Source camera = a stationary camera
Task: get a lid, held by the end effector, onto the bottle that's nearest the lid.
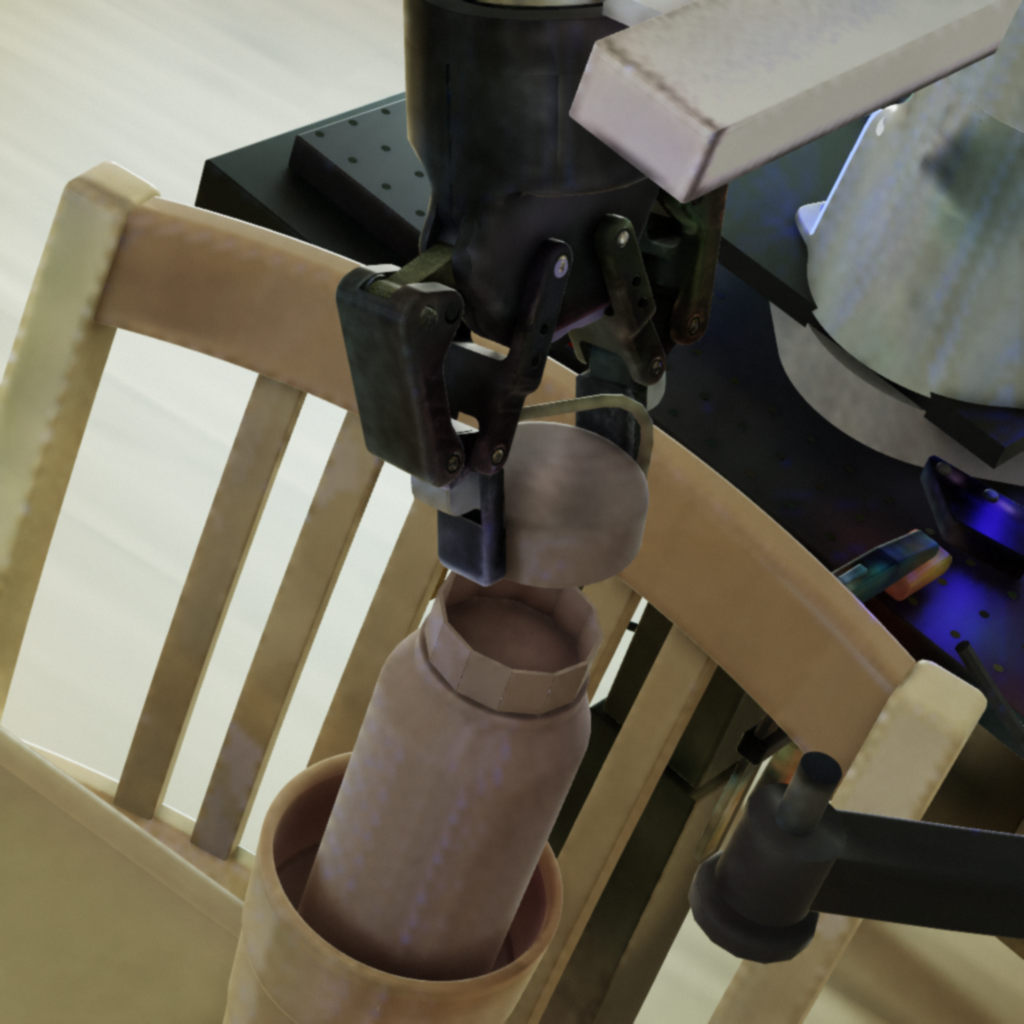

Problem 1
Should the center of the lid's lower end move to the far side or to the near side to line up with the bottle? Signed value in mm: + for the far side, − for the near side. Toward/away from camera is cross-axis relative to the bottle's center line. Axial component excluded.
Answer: +2
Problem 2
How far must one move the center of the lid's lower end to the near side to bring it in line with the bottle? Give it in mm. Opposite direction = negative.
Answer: -2
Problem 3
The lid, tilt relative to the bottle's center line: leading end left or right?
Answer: Right
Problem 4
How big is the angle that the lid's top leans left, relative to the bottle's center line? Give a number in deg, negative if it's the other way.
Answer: +10
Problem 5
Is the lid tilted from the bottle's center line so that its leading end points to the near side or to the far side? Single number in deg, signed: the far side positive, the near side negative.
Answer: -1
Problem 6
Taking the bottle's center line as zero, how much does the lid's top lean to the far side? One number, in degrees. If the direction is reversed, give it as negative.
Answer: +1
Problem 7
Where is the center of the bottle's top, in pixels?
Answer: [521, 614]
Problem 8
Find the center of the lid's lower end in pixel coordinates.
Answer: [543, 526]
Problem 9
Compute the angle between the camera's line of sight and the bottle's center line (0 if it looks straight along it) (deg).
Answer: 49
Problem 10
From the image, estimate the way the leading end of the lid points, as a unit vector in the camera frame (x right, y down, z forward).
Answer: [-0.11, 0.79, 0.60]
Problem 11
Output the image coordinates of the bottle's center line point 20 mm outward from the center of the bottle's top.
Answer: [539, 567]
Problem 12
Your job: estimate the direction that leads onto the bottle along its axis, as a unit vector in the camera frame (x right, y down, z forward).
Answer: [-0.27, 0.73, 0.62]
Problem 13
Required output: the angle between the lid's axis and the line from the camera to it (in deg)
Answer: 53
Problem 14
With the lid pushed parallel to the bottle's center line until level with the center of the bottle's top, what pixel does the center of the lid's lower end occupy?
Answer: [510, 613]
